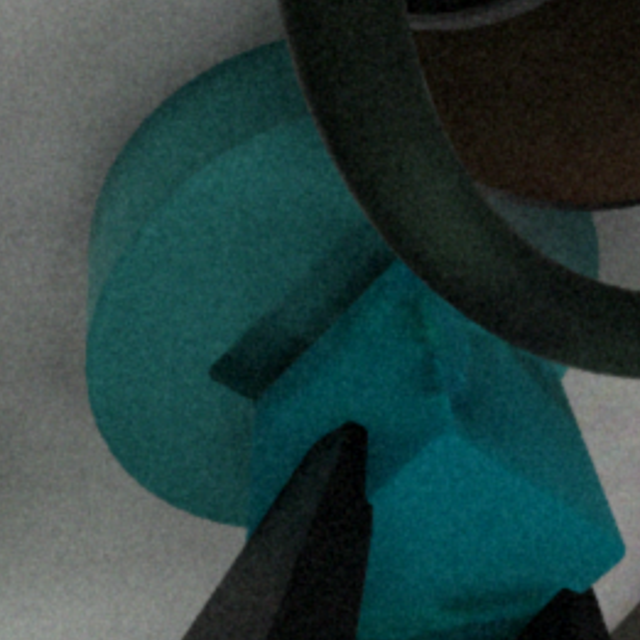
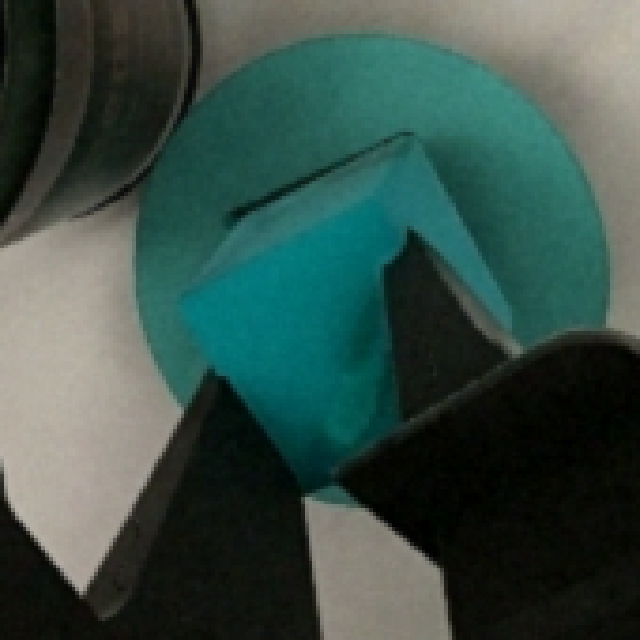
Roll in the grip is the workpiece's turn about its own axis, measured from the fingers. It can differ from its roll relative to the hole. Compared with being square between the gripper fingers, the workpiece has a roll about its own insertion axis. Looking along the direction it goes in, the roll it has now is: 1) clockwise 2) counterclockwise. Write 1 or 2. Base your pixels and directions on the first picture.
1

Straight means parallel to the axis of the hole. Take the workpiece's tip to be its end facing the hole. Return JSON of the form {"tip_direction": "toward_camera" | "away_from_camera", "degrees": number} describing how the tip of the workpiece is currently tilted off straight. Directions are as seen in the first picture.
{"tip_direction": "away_from_camera", "degrees": 7.0}

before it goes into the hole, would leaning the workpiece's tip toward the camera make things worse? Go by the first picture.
no

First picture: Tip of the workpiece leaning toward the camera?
No

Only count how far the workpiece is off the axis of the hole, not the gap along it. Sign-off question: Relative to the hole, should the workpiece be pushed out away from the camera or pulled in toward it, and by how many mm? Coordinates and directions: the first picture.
In toward the camera, 3.5 mm

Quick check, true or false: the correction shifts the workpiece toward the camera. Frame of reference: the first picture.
True

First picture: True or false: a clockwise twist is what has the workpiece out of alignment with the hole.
False

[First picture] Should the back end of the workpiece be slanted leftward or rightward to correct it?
It should be slanted rightward.

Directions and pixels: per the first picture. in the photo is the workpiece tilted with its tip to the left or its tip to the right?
right

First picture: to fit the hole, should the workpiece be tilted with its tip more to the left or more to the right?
left

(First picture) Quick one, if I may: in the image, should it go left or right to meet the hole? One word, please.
left

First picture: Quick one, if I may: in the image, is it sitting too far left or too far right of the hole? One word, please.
right
